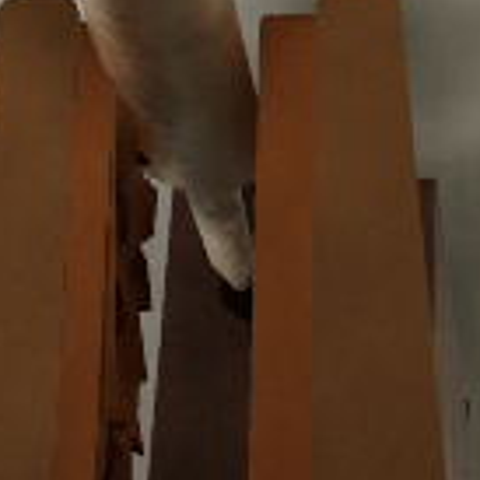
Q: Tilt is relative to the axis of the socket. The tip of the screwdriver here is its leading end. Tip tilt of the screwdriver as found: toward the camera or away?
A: As found, the tip is tilted 6° away from the camera.

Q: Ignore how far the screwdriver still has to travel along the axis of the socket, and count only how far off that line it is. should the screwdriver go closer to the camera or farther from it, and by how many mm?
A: farther from the camera, 3.4 mm

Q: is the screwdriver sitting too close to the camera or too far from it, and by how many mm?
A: too close to the camera, 3.4 mm

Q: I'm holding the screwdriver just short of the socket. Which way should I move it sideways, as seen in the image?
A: Right.

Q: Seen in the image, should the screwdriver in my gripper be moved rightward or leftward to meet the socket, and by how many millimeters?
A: Rightward, 2.0 mm
